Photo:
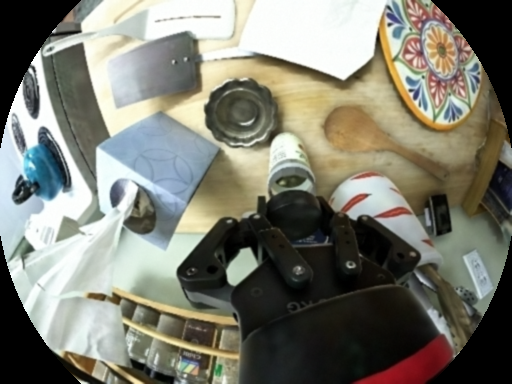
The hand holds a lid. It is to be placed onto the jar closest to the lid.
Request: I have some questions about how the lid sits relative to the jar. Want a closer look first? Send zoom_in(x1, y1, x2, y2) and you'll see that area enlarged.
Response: zoom_in(240, 150, 340, 250)
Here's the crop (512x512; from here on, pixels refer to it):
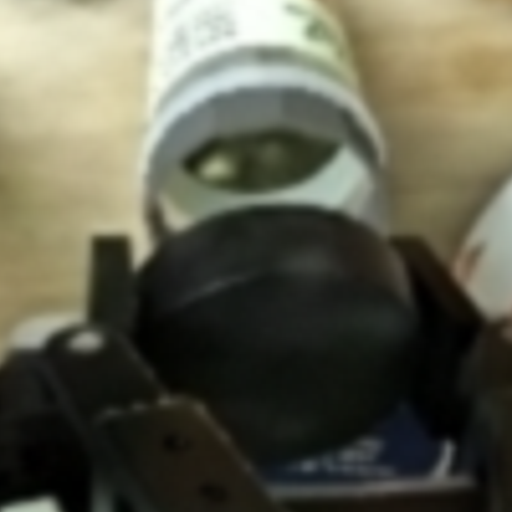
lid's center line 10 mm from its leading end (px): (272,358)
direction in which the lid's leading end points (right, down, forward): [0.01, -0.64, 0.77]

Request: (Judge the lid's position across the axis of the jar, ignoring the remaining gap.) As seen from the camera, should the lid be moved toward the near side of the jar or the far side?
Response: near

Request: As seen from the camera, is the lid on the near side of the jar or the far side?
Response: far
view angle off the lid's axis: 47°
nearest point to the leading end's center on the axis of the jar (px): (273,277)
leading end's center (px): (264,316)
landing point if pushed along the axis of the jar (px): (260,261)
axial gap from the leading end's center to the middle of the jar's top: 15 mm

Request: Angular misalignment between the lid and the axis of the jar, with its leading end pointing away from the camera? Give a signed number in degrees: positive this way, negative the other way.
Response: -2
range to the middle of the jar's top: 16.7 cm
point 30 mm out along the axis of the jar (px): (279,341)
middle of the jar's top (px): (268,223)
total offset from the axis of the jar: 9 mm
